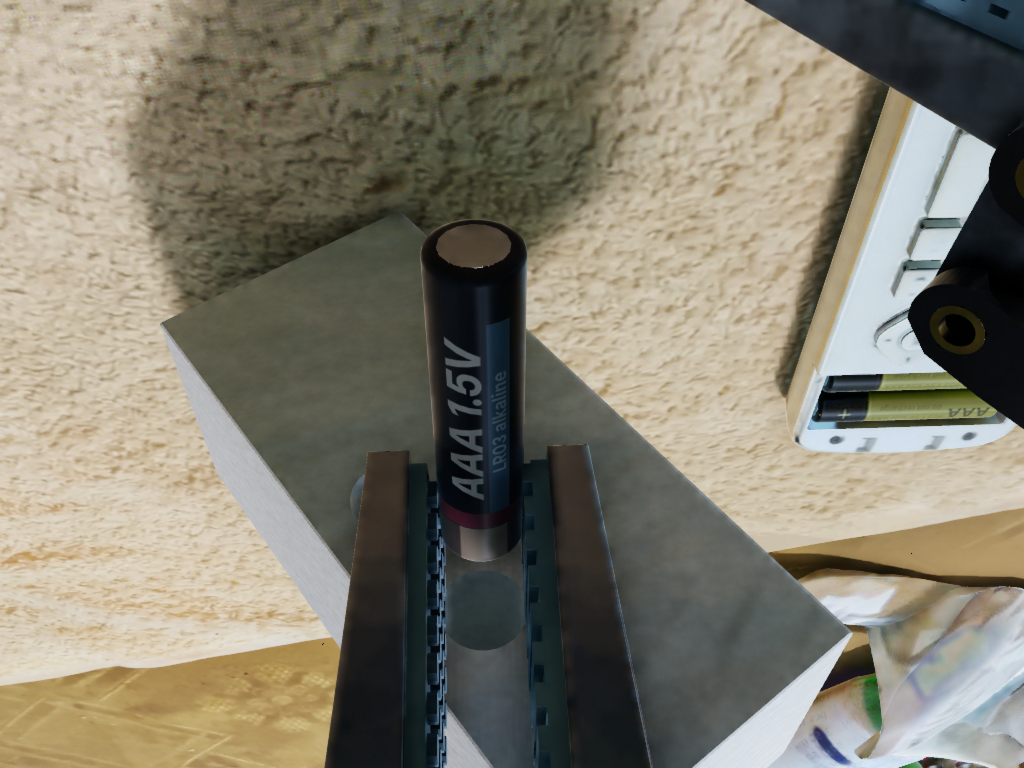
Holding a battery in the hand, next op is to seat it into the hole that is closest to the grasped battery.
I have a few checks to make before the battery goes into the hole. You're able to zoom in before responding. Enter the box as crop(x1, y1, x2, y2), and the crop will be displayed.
crop(320, 248, 840, 768)
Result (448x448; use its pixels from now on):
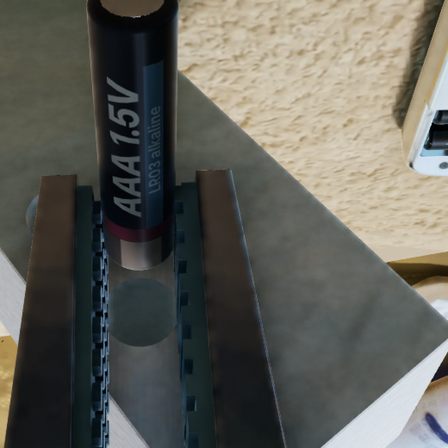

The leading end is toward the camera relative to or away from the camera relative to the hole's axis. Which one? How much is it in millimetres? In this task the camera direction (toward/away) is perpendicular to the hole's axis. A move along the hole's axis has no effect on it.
0 mm

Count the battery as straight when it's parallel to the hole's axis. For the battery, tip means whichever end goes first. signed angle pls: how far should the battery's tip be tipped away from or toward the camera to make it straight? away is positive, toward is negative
+6°

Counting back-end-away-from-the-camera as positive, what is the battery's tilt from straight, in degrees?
6 degrees
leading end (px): (139, 248)
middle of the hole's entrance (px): (140, 311)
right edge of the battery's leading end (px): (173, 246)
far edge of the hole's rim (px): (139, 277)
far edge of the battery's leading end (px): (138, 221)
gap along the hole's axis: 19 mm
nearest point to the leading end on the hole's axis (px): (138, 248)
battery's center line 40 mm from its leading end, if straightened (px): (132, 56)
